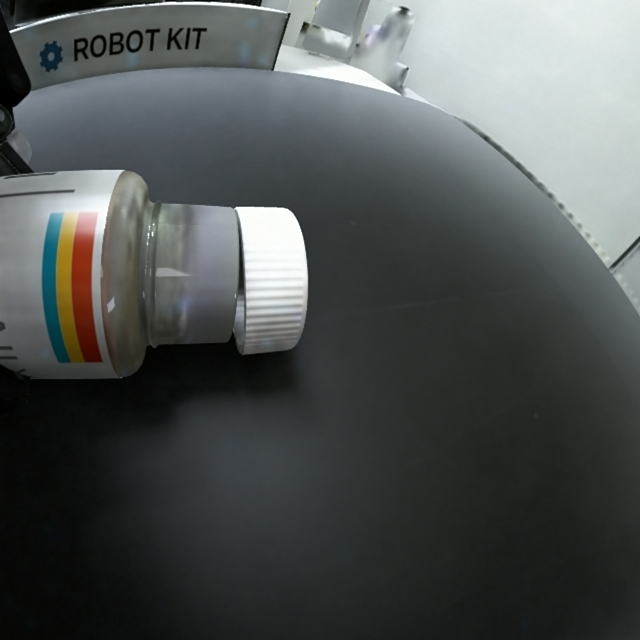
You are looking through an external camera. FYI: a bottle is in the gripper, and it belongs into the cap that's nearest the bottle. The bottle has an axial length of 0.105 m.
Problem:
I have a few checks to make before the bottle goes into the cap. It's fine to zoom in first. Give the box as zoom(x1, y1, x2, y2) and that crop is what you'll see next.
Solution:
zoom(0, 110, 360, 470)
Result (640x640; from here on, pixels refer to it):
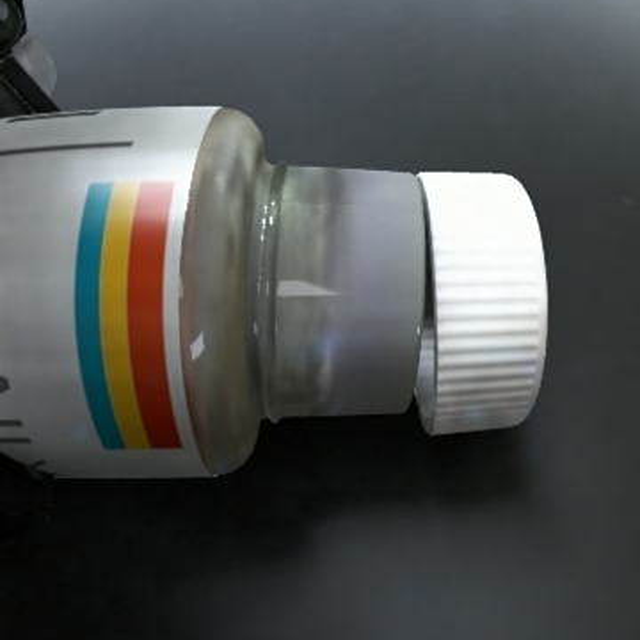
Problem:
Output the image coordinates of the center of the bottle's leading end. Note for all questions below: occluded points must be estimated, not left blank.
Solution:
[399, 293]
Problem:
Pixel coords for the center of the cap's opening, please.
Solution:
[417, 304]
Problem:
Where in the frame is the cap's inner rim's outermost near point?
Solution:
[433, 305]
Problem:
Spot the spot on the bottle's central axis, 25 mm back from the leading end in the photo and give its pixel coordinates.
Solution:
[228, 291]
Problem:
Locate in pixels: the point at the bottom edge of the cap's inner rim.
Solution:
[423, 417]
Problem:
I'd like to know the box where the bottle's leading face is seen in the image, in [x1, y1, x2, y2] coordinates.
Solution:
[382, 174, 425, 413]
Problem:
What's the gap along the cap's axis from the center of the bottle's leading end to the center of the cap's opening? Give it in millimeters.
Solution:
3.0 mm
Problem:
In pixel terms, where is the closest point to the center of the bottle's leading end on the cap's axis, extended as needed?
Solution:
[398, 305]
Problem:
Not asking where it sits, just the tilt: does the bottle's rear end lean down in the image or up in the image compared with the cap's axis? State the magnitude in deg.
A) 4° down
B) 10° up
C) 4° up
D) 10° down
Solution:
C
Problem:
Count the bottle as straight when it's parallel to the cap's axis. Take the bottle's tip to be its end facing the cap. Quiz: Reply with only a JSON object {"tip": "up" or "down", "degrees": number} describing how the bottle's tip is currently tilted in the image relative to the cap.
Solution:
{"tip": "down", "degrees": 4}
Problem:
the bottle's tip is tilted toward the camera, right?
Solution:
no
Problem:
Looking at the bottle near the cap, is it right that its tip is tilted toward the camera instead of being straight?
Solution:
No
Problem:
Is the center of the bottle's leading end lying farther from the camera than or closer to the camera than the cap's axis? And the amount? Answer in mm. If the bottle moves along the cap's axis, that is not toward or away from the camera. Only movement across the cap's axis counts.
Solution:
Hard to tell from this view: probably between 13.0 mm closer and 2.0 mm closer. A closer look or another angle would help.
